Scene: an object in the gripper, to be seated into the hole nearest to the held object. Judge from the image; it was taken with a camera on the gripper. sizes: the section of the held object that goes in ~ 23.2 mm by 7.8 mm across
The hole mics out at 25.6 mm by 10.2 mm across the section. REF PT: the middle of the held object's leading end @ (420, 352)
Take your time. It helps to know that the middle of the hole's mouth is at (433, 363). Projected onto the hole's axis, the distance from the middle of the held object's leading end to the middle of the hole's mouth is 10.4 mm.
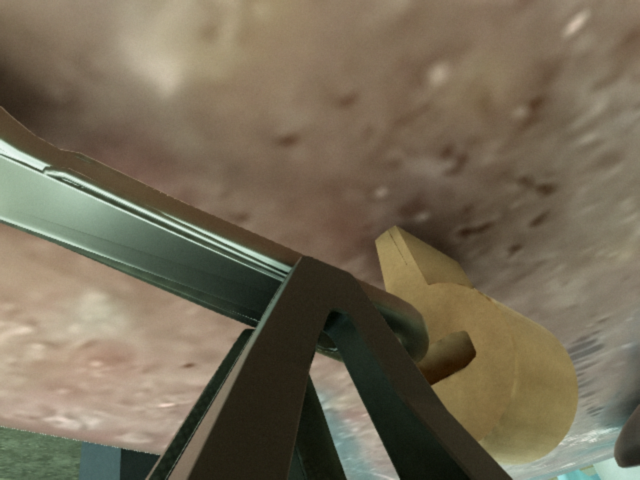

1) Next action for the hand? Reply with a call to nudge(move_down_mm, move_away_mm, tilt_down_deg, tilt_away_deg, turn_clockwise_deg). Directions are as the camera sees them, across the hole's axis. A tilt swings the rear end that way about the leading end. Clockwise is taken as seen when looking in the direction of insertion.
nudge(1.8, 2.5, 4, -20, 1)

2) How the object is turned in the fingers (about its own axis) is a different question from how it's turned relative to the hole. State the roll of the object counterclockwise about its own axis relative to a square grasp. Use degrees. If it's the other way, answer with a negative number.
0

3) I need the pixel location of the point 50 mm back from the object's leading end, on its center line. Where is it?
(246, 277)

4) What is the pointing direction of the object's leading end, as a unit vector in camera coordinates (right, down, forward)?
[0.85, 0.41, 0.33]

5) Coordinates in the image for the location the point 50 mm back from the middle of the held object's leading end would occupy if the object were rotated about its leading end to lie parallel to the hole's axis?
(274, 302)
